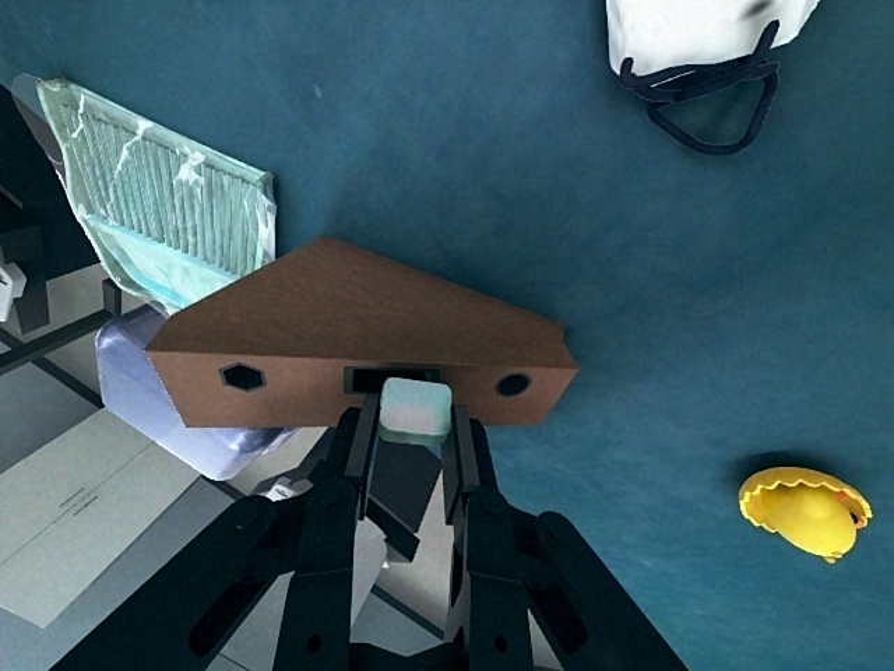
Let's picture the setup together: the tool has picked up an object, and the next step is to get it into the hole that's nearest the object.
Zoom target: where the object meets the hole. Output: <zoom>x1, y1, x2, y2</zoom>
<zoom>300, 310, 520, 530</zoom>
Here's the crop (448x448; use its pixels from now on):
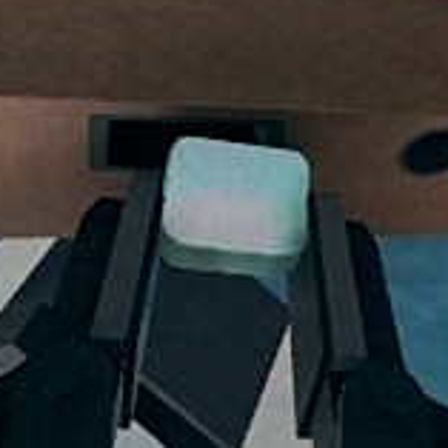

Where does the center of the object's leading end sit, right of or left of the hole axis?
Right

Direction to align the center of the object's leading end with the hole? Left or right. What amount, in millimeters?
Left, 9.8 mm

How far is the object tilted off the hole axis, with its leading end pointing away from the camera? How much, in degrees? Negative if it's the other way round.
-5

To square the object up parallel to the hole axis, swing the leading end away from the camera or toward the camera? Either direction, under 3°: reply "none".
Away

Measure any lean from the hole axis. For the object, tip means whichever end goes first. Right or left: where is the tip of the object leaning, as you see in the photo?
right

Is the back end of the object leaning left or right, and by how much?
Left, 8°

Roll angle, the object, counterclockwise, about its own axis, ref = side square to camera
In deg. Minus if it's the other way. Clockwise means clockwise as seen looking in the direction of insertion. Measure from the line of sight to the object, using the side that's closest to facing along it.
-6
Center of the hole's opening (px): (187, 146)
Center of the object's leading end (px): (238, 157)
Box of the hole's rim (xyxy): [105, 119, 269, 169]
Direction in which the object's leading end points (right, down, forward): [0.01, -0.73, 0.68]
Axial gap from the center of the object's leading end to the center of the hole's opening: 3.5 mm
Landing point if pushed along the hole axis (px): (237, 143)
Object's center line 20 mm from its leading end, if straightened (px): (246, 246)
